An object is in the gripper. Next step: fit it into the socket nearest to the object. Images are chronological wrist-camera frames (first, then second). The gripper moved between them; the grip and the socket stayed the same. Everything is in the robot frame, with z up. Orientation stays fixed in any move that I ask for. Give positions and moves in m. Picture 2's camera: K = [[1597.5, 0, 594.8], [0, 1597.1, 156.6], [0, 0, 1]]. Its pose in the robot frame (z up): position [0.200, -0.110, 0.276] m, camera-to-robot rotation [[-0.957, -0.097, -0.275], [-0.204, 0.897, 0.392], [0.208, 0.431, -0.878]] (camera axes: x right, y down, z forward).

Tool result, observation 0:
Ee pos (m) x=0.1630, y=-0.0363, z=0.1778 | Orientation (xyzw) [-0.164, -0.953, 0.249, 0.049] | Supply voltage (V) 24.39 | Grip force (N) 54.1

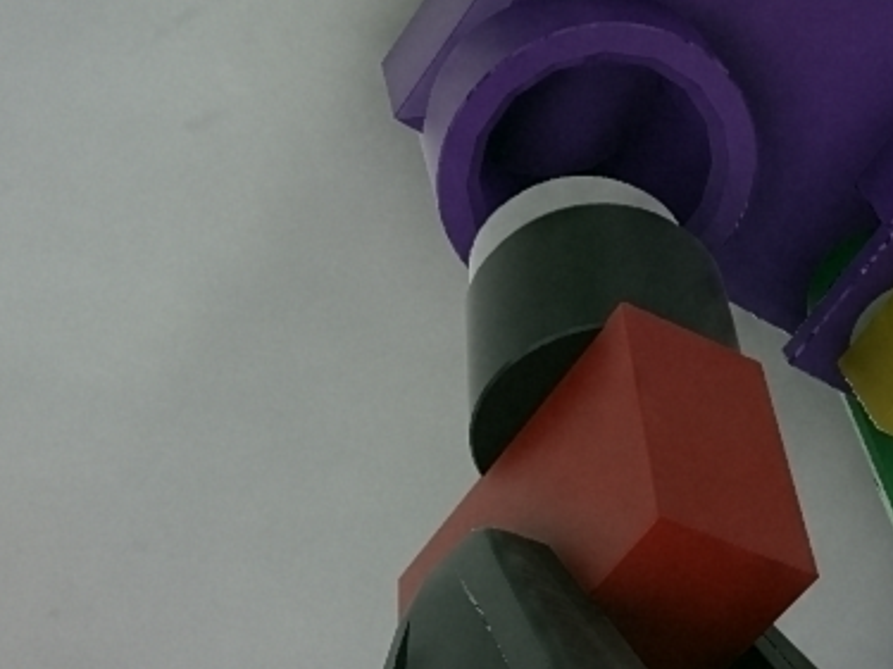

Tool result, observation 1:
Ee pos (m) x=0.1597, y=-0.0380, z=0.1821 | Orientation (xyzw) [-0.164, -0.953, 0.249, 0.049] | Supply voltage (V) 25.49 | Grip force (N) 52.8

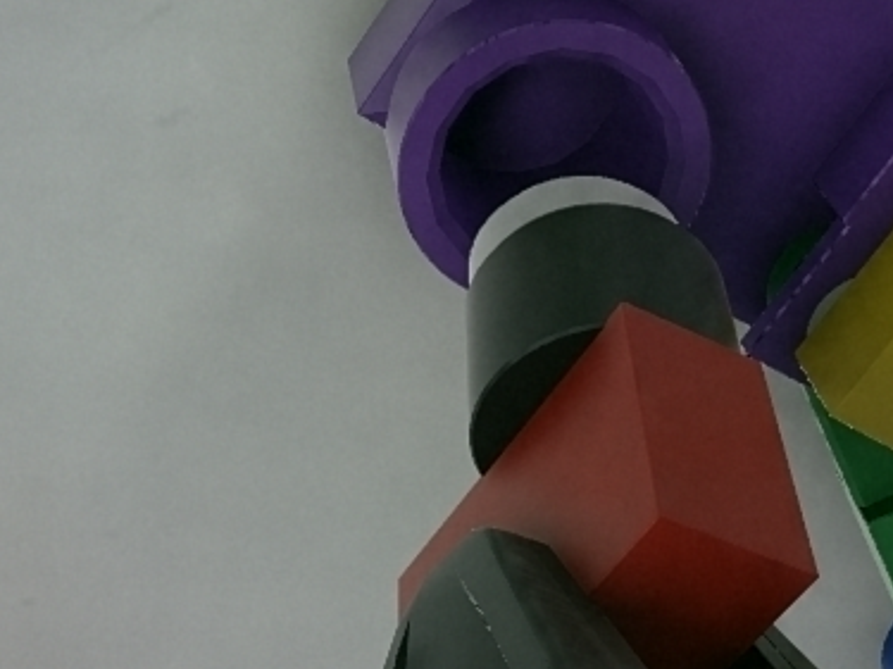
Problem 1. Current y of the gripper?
-0.0380

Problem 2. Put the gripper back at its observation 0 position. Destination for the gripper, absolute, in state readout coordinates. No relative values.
x=0.1630, y=-0.0363, z=0.1778
